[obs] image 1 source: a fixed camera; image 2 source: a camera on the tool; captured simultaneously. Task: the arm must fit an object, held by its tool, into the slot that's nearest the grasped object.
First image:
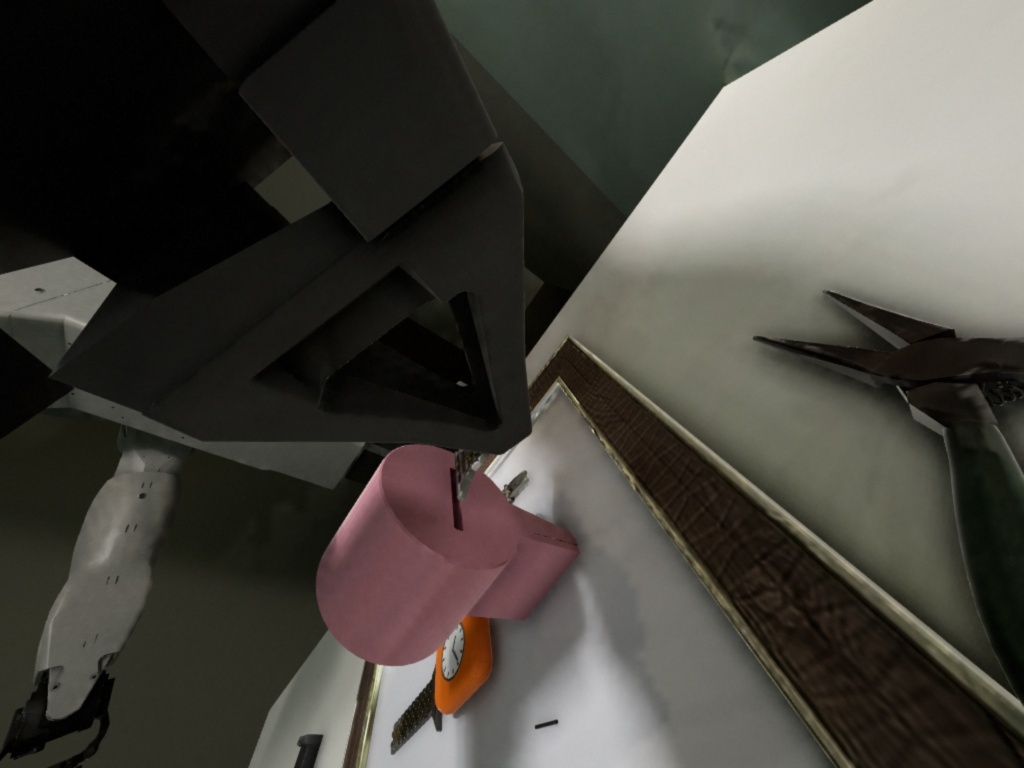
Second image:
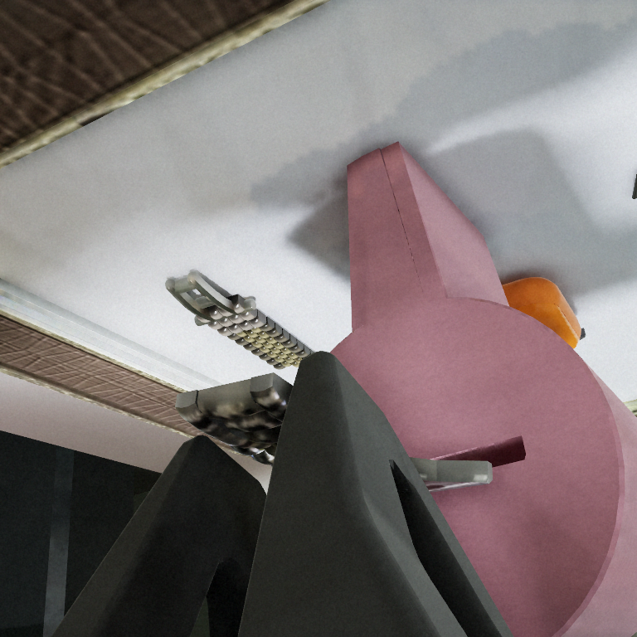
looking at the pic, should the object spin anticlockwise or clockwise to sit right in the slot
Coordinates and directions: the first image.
anticlockwise
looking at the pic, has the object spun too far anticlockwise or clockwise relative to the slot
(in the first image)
clockwise
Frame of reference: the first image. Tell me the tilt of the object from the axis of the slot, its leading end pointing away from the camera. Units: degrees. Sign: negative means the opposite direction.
-7
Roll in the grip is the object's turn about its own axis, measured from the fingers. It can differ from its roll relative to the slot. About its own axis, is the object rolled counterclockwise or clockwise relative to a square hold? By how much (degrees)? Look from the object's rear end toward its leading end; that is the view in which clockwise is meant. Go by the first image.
Clockwise, 19 degrees
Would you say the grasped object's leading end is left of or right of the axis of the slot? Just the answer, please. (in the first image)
Left
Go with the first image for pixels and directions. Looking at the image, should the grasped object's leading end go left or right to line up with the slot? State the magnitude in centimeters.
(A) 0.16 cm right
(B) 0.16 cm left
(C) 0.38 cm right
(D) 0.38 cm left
C
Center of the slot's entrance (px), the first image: (455, 495)
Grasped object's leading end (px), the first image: (457, 474)
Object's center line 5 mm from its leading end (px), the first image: (466, 464)
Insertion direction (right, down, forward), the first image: [-0.56, 0.81, 0.17]
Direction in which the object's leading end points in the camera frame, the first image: [-0.64, 0.76, 0.05]
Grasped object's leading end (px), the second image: (391, 489)
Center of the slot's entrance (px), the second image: (422, 472)
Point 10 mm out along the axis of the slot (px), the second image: (391, 460)
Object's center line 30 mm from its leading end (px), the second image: (251, 423)
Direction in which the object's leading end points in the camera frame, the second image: [0.62, 0.42, 0.66]
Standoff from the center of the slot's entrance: 0.69 cm
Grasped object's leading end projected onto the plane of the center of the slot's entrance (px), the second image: (413, 496)
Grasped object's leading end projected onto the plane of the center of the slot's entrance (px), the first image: (448, 488)
